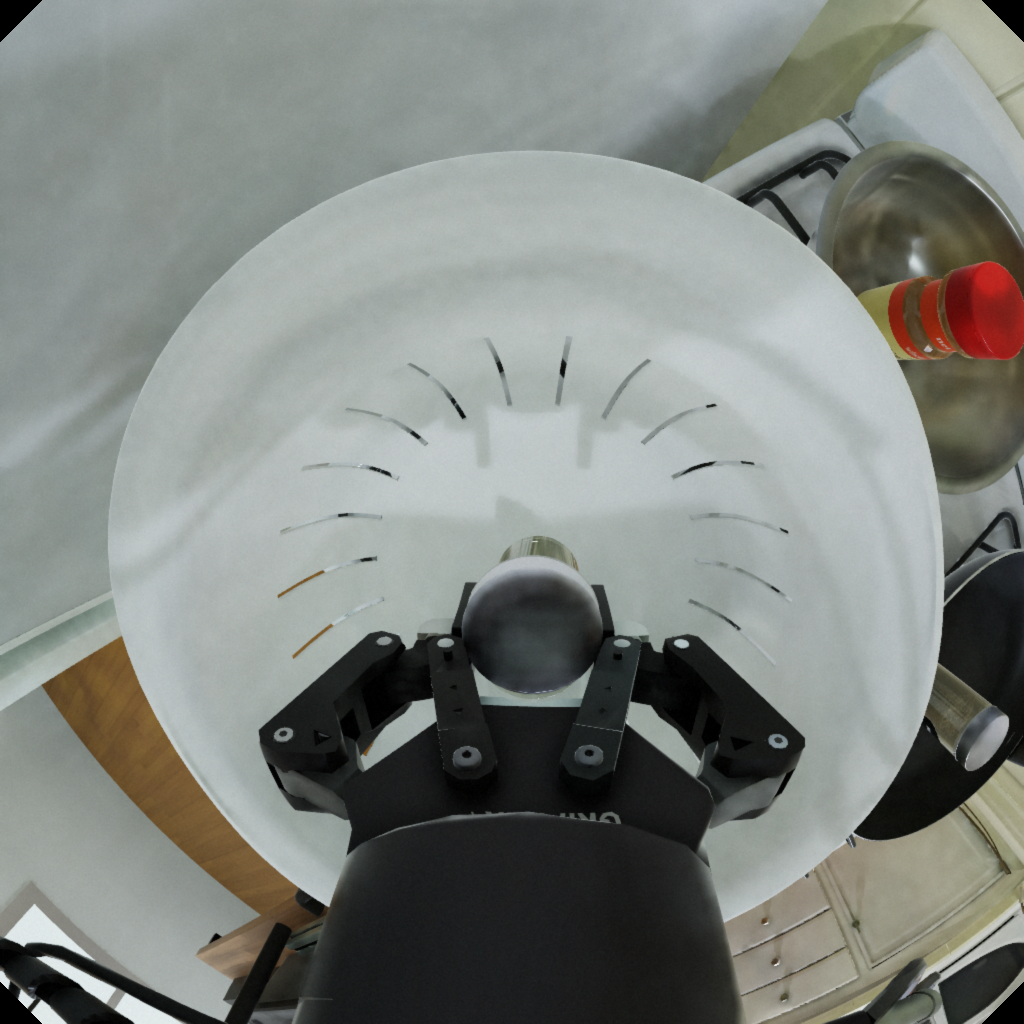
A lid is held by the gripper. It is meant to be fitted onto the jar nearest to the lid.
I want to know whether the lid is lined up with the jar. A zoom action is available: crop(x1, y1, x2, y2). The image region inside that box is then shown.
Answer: crop(400, 440, 740, 780)
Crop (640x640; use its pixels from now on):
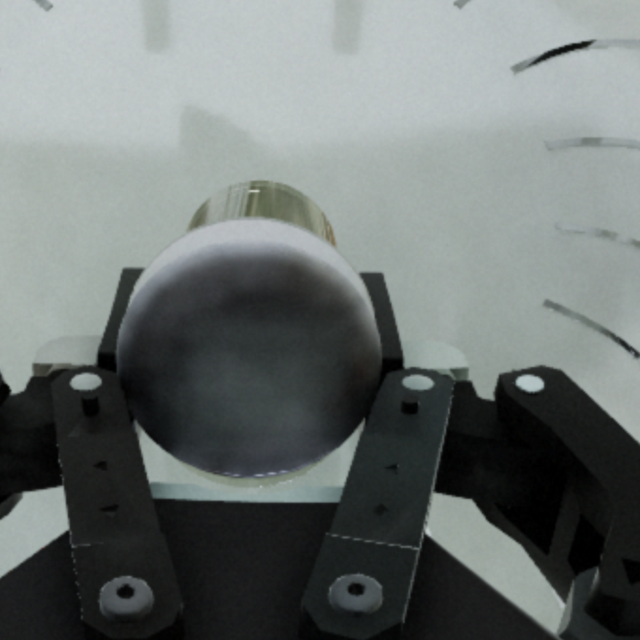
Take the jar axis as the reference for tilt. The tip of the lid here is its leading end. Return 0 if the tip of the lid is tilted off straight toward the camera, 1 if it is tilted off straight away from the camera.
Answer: 1
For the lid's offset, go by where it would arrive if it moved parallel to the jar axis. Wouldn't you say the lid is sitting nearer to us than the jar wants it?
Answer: Yes
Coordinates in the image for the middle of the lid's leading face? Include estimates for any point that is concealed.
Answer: [250, 335]
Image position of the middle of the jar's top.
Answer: [249, 405]
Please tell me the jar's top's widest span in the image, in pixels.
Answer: 204
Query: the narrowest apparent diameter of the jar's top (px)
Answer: 175
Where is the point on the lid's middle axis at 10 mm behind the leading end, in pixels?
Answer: [248, 358]
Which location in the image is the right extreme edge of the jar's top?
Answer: [351, 411]
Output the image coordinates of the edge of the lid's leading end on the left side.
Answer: [125, 327]
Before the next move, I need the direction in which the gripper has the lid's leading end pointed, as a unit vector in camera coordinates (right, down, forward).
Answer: [0.06, -0.18, 0.98]
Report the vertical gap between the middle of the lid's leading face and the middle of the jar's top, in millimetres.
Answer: 3
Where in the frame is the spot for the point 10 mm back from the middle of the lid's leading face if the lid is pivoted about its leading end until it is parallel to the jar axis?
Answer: [248, 360]
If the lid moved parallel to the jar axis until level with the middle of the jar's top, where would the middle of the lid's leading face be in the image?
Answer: [250, 328]
